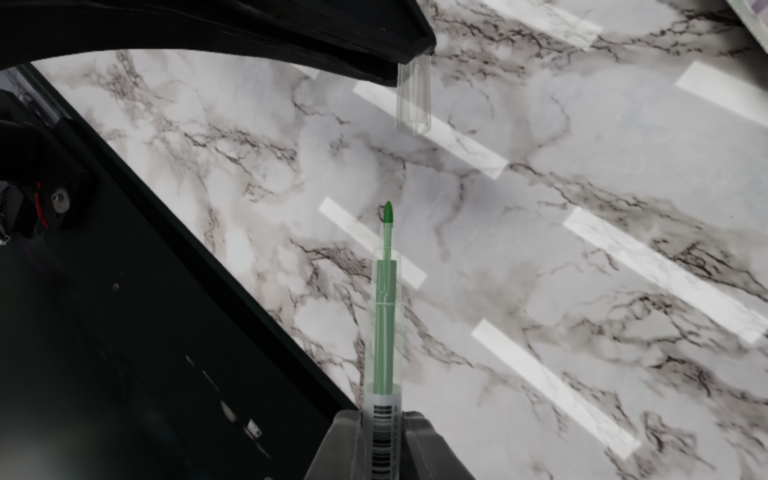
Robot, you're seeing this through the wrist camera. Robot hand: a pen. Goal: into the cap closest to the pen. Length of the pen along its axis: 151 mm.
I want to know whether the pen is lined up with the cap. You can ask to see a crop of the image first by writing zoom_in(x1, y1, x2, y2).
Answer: zoom_in(250, 20, 560, 330)
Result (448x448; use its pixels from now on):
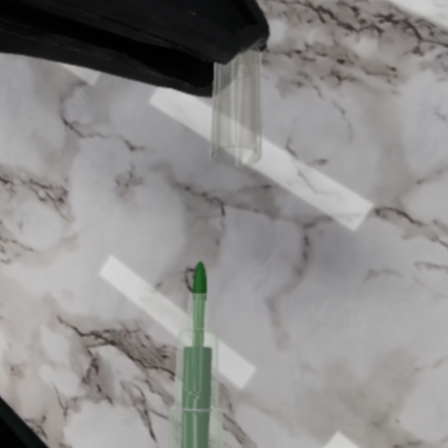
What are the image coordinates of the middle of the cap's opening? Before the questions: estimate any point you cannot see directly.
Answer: (235, 157)
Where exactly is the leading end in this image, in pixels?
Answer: (200, 261)
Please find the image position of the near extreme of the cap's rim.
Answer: (236, 147)
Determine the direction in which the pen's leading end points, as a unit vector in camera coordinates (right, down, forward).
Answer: [0.03, -0.99, 0.10]
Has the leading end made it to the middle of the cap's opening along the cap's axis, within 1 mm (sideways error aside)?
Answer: No
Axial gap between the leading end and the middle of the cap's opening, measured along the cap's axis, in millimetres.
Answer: 23.2 mm
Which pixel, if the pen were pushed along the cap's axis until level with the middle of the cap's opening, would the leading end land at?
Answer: (203, 141)
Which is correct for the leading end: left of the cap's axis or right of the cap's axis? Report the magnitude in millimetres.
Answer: 6.4 mm left
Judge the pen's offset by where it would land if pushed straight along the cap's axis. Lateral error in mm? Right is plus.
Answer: -6.4 mm
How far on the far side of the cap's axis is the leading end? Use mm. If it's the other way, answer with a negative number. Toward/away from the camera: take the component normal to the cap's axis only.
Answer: -6.6
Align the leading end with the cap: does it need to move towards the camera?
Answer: No
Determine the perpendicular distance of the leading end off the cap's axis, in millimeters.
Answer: 9.2
